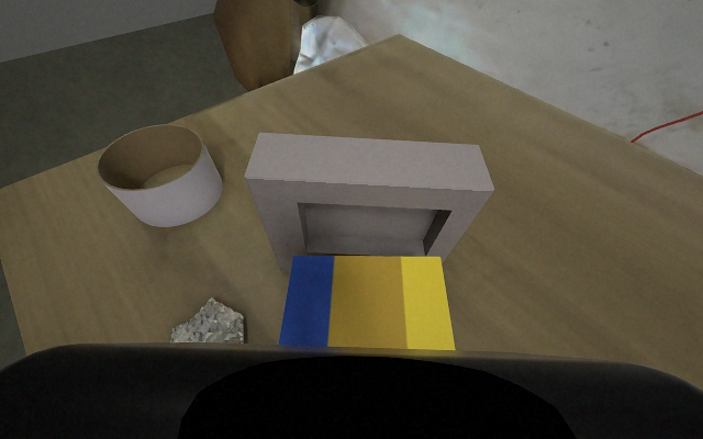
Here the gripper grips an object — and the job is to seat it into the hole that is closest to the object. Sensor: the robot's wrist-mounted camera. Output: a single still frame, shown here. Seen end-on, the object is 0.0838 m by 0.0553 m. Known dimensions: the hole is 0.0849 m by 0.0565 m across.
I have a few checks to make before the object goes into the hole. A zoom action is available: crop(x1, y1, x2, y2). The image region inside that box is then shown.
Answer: crop(240, 130, 520, 410)
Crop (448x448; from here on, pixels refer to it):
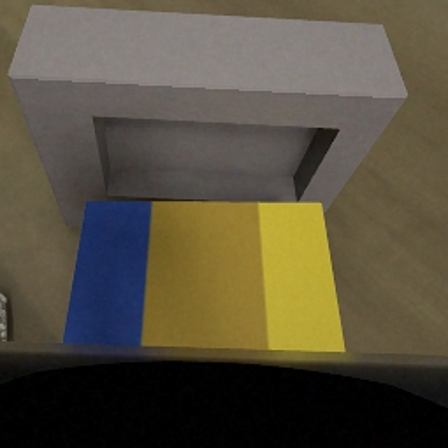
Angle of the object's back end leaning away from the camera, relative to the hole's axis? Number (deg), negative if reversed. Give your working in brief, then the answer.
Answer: If it were straight, the object would be seen about 66° from end-on
It's seen about 68° from end-on
Its back end leans 68 - 66 = 2° away from the camera, so its leading end points toward the camera
Answer: 2
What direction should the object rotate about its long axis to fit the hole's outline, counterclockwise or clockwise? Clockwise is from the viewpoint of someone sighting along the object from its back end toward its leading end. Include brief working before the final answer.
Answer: Across its leading end, its midline runs from [101, 230] to [307, 233]
Matched to the hole, that would run from [99, 226] to [304, 237]
So it's rolled about 6° counterclockwise
Answer: clockwise
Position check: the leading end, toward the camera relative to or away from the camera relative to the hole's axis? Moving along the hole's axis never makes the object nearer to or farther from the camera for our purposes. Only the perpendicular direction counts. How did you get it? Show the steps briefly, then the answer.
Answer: Leading end at [202, 231], hole at [208, 166]
Gap along the axis ≈ 18.3 mm
Pushed straight in, it lands at [202, 192]
Its miss has a component of 25.9 px away from the camera
Scale that way ≈ 1.23 px/mm
Offset = 25.9 / 1.23 = 21.1 mm
Answer: away
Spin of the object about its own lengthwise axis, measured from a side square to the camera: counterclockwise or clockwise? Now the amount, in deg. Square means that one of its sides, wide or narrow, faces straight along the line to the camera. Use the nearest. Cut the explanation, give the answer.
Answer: 1° counterclockwise
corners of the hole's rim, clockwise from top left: [92, 116], [340, 128], [296, 204], [106, 195]
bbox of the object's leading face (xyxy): [86, 201, 321, 256]
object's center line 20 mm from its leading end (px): [202, 281]
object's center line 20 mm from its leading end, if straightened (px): [202, 280]
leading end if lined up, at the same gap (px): [209, 208]
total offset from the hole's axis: 21.3 mm
